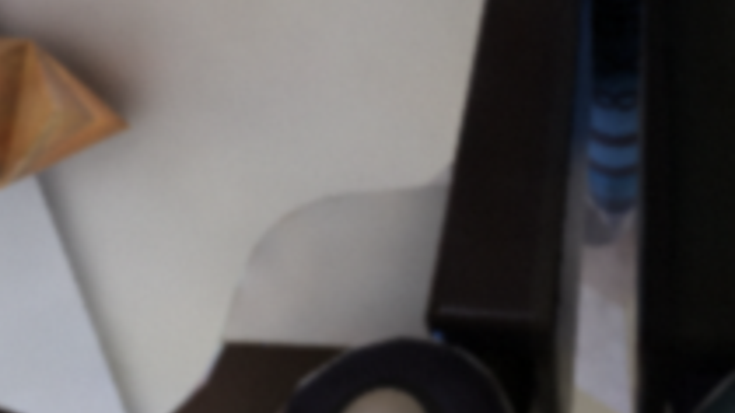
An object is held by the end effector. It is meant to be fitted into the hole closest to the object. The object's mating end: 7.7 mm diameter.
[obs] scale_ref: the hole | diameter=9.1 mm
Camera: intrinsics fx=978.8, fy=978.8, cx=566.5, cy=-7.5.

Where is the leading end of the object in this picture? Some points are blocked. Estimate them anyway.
(615, 219)
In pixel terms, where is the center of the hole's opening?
(596, 218)
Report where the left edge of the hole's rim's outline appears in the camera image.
(559, 220)
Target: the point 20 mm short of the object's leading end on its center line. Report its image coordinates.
(616, 135)
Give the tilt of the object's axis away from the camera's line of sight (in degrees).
25
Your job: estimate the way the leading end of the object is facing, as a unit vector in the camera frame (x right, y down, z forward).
[0.03, 0.62, 0.78]
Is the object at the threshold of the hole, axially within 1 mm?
Yes
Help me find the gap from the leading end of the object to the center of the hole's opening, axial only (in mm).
0.2
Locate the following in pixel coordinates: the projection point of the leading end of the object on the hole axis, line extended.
(596, 217)
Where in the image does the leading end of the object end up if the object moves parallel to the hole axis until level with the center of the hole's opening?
(615, 221)
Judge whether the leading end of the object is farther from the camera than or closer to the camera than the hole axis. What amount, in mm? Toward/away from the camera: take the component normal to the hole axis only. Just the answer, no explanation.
0.6 mm closer
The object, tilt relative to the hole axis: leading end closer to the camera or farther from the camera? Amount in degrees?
19° farther
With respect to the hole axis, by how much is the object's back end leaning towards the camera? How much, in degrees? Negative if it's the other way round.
+19
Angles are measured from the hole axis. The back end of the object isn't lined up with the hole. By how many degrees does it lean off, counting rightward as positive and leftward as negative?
+2°
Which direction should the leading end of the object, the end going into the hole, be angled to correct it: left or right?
right
